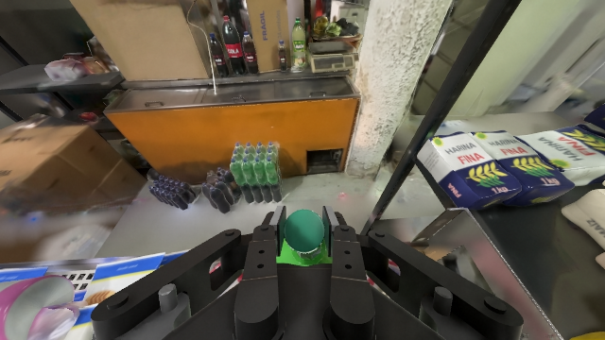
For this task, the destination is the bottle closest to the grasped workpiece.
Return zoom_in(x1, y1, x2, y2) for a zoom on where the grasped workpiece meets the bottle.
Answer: zoom_in(260, 190, 360, 290)
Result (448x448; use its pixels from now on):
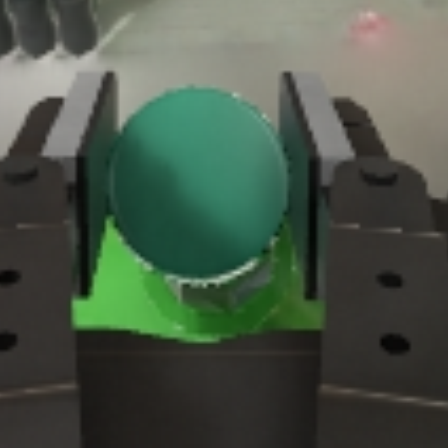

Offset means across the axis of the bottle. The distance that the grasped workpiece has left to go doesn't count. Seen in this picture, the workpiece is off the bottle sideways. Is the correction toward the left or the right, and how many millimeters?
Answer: Toward the right, 3.3 mm

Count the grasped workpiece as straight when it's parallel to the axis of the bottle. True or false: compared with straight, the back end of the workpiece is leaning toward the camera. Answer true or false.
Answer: true

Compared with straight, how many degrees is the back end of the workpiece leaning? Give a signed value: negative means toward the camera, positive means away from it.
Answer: -17°

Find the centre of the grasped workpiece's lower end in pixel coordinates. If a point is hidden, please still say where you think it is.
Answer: [197, 190]

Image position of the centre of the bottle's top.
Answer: [215, 225]

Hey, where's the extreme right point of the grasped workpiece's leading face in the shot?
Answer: [285, 189]

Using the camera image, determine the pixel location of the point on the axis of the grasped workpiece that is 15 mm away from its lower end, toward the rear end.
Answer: [197, 179]

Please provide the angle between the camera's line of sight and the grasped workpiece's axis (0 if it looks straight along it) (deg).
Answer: 6 degrees

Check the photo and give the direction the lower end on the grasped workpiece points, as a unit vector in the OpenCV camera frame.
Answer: [0.01, 0.43, 0.91]

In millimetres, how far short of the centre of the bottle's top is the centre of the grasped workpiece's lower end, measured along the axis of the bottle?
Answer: 21.9 mm

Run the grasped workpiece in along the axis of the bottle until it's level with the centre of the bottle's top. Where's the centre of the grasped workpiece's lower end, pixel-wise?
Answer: [199, 237]

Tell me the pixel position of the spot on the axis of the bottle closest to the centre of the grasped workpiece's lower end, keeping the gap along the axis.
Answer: [215, 177]
